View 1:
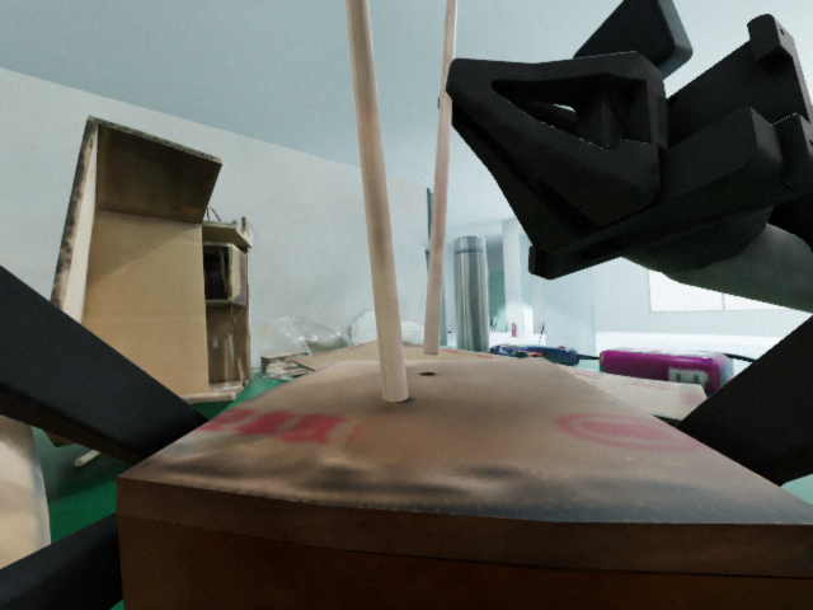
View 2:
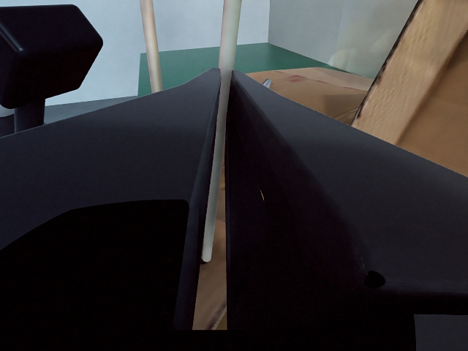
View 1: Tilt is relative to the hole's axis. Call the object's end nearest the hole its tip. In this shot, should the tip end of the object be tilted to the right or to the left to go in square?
It should be tilted to the right.

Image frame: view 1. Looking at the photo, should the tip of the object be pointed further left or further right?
It should be pointed further right.

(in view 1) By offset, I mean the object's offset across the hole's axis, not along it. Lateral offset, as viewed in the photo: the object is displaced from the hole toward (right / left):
Right

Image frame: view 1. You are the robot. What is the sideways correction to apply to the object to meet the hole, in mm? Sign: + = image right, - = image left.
-1.2 mm

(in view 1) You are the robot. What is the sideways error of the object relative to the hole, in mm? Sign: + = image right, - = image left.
+1.2 mm

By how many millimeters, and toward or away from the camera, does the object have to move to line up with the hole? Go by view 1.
3.4 mm toward the camera.

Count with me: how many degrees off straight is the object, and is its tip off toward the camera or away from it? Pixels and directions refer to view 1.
13 degrees, toward the camera.

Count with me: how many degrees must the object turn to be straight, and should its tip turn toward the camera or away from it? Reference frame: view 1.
13 degrees, away from the camera.

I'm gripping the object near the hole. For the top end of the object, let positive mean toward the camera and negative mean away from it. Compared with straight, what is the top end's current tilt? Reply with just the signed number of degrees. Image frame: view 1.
-13
